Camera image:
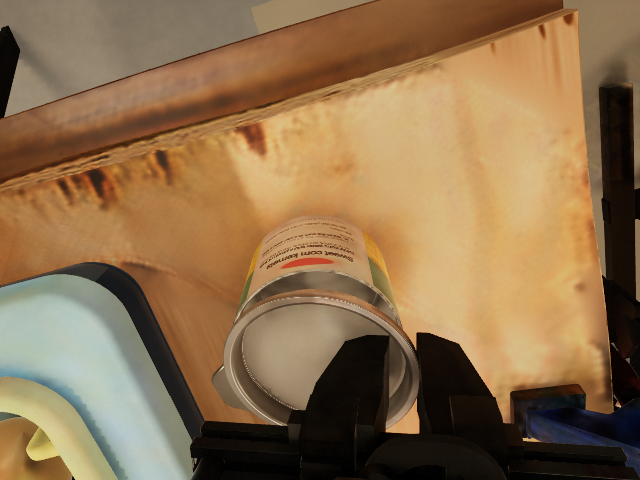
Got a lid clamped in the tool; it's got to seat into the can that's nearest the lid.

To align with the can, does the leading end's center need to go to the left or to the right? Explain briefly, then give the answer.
Leading end at [323, 355], can at [317, 346]
Gap along the axis ≈ 9.7 mm
Pushed straight in, it lands at [323, 339]
Its miss has a component of 5.6 px to the right
Scale that way ≈ 2.9 px/mm
Offset = 5.6 / 2.9 = 1.9 mm
Answer: left
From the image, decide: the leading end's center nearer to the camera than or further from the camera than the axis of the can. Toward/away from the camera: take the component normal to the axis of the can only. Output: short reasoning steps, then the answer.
Leading end at [323, 355], can at [317, 346]
Gap along the axis ≈ 9.7 mm
Pushed straight in, it lands at [323, 339]
Its miss has a component of 7.7 px nearer to the camera
Scale that way ≈ 2.47 px/mm
Offset = 7.7 / 2.47 = 3.1 mm
Answer: nearer
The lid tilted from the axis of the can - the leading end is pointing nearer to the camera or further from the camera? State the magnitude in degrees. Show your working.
Leading end at [323, 355]
10 mm back along its center line: [318, 378]
If it were straight, that would be at [323, 374]
The difference has a component of 4.0 px further from the camera
At about 2.67 px/mm, that's 4.0 / 2.67 = 1.5 mm
Its tail end leans asin(1.5 / 10) = 9° that way, so its leading end points nearer to the camera
Answer: 9° nearer
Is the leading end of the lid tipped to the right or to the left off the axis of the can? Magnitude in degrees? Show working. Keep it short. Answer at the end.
Leading end at [323, 355]
10 mm back along its center line: [318, 378]
If it were straight, that would be at [323, 374]
The difference has a component of 4.6 px to the left
At about 3.24 px/mm, that's 4.6 / 3.24 = 1.4 mm
Its tail end leans asin(1.4 / 10) = 8° that way, so its leading end points to the right
Answer: 8° right
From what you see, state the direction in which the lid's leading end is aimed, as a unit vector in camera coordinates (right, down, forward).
[0.14, -0.51, 0.85]
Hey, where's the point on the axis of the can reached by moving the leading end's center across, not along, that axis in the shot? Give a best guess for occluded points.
[317, 363]
